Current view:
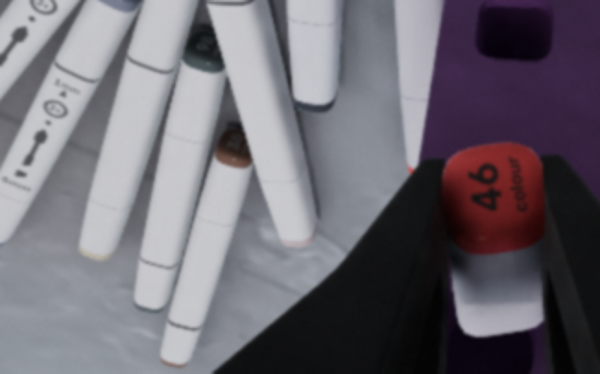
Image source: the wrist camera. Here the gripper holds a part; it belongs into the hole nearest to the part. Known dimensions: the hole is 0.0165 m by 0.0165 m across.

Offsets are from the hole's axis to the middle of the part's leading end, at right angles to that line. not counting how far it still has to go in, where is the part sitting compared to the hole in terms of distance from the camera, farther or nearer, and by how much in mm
farther, 2.5 mm
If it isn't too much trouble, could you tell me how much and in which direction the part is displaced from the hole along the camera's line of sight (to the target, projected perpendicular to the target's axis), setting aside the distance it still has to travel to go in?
2.5 mm away from the camera
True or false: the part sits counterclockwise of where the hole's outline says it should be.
True.
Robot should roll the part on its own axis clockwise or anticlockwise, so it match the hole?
clockwise
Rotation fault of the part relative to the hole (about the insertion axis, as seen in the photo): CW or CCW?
CCW
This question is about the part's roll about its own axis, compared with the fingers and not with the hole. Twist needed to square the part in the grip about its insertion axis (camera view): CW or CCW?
CW
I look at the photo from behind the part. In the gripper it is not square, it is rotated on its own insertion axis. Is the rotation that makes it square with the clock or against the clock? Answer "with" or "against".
with
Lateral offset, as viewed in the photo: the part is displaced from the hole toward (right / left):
Right
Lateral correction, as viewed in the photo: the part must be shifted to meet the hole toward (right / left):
Left
